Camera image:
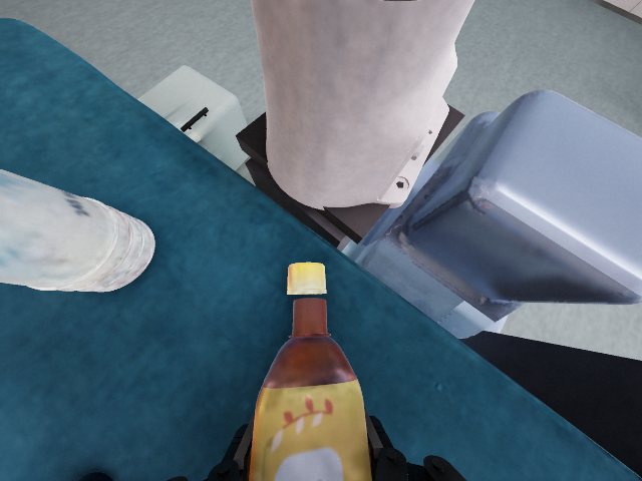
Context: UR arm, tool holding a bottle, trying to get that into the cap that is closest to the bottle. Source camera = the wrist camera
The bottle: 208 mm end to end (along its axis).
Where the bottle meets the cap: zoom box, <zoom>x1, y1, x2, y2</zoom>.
<zoom>180, 230, 400, 450</zoom>
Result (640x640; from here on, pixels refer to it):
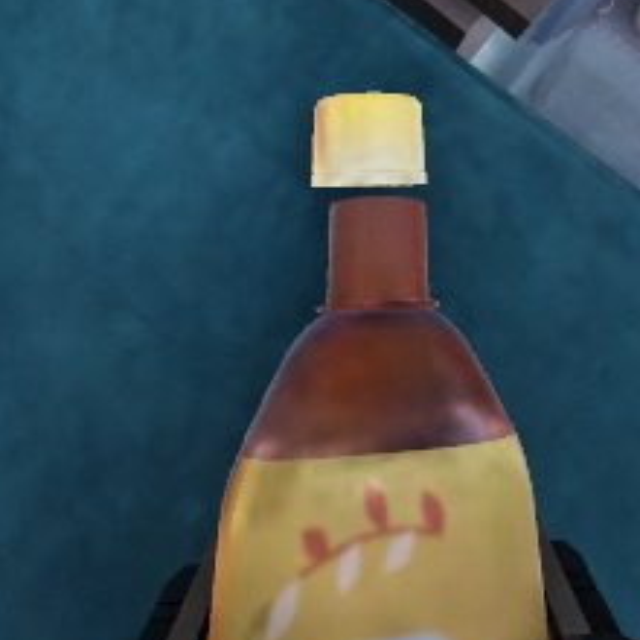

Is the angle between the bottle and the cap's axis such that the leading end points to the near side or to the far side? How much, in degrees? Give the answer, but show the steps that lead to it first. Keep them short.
If it were straight, the bottle would be seen about 91° from end-on
It's seen about 80° from end-on
Its rear end leans 91 - 80 = 11° to the near side, so its leading end points to the far side
Answer: Far side, 11 degrees
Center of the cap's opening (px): (369, 185)
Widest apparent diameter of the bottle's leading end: 94 px
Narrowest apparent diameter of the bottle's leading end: 17 px
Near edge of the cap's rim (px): (368, 184)
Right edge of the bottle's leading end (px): (425, 203)
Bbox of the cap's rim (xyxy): [321, 183, 416, 186]
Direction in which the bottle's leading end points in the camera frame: [-0.04, -0.89, 0.45]
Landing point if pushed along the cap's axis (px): (377, 184)
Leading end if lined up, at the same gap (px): (369, 204)
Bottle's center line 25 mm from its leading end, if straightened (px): (379, 309)
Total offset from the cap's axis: 6.4 mm
